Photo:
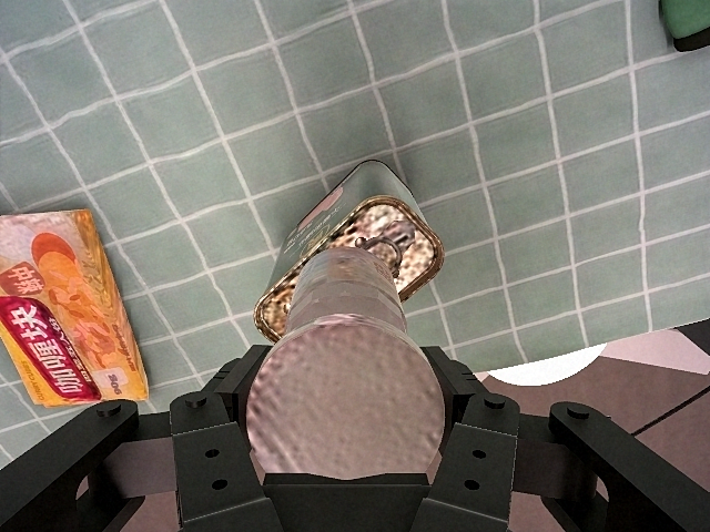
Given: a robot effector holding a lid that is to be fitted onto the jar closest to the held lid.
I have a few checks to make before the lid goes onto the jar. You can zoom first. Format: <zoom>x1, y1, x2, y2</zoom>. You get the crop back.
<zoom>180, 172, 540, 532</zoom>
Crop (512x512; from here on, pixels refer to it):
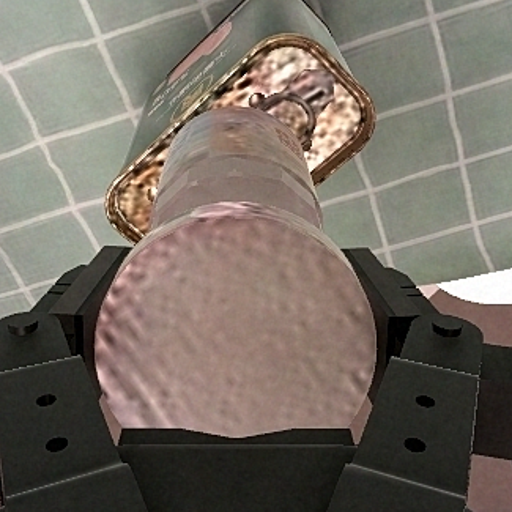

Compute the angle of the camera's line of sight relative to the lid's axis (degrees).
26.4°

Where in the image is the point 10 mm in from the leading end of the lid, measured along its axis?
(236, 351)

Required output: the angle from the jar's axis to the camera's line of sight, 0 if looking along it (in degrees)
35.7°

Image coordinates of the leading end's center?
(236, 327)

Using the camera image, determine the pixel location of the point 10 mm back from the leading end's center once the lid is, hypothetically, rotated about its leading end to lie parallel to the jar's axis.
(236, 364)

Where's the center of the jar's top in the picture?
(236, 249)

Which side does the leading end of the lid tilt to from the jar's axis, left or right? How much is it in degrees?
right, 0.2°

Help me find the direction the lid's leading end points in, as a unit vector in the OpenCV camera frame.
[-0.02, -0.16, 0.99]

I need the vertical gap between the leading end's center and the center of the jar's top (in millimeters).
40.8 mm

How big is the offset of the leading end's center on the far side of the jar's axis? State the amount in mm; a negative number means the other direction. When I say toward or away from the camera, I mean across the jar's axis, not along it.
-9.6

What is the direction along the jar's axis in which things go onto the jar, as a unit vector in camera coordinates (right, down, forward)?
[-0.02, -0.43, 0.90]

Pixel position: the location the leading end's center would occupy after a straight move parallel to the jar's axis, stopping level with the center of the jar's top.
(235, 219)

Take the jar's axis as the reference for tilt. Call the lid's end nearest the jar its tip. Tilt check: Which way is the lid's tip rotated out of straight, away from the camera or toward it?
The tip is rotated 16.0° away from the camera.

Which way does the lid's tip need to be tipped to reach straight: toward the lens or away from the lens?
Toward the lens, by 16.0°.
